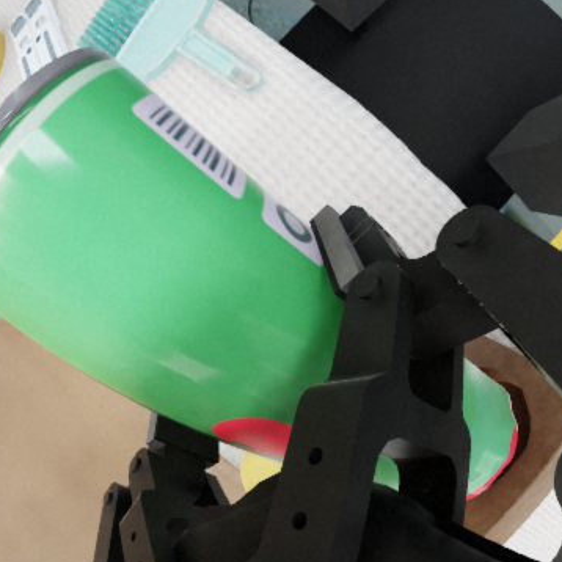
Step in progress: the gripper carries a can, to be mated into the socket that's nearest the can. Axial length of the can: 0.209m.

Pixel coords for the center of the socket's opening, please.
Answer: [466, 428]
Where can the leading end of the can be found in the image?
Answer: [451, 436]
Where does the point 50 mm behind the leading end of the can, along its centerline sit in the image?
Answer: [400, 412]
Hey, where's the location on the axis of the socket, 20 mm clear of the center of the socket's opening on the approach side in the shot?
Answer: [451, 419]
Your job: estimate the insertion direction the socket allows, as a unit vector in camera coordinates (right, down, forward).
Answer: [0.69, 0.61, 0.38]
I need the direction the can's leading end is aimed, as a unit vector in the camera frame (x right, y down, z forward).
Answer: [0.69, 0.60, 0.41]
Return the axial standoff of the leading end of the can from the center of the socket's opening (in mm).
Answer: 16.2 mm
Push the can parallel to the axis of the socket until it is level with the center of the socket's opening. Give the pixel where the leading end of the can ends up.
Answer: [464, 442]
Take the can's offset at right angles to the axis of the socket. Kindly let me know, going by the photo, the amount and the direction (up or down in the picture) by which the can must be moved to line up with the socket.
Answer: Up, 7.5 mm
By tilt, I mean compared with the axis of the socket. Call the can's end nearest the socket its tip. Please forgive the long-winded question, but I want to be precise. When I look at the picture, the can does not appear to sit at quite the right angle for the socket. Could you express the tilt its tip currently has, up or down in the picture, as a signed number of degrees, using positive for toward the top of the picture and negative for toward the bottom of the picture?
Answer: +2°
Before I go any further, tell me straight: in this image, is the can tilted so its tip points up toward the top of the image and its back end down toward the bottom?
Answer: Yes
